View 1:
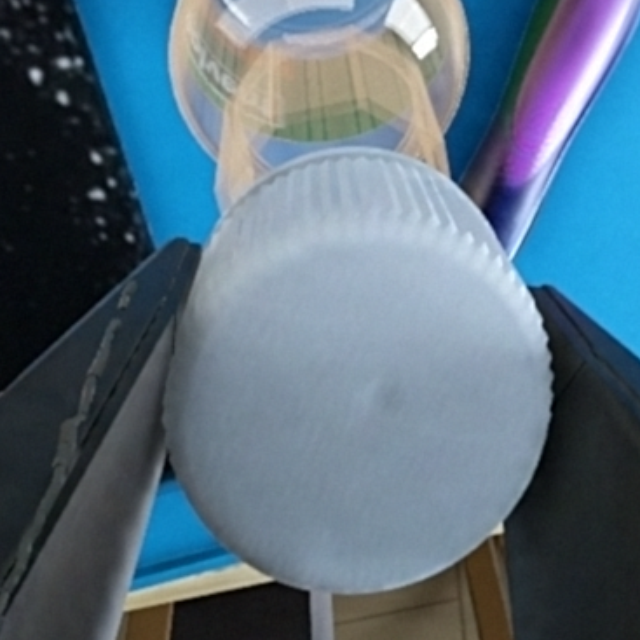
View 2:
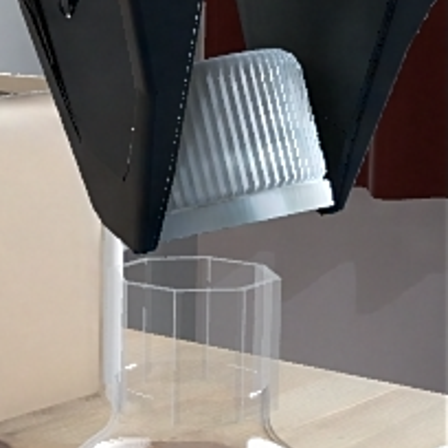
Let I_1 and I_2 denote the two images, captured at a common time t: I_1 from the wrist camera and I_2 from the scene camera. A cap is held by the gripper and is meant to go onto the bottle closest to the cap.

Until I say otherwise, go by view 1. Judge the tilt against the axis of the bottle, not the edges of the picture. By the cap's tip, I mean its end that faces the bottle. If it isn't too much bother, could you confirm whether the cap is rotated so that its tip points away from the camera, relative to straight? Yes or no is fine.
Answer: Yes
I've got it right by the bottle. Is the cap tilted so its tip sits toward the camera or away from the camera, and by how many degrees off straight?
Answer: Tip away from the camera, 17°
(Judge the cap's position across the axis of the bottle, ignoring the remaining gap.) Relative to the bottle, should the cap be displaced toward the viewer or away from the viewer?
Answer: Toward the viewer
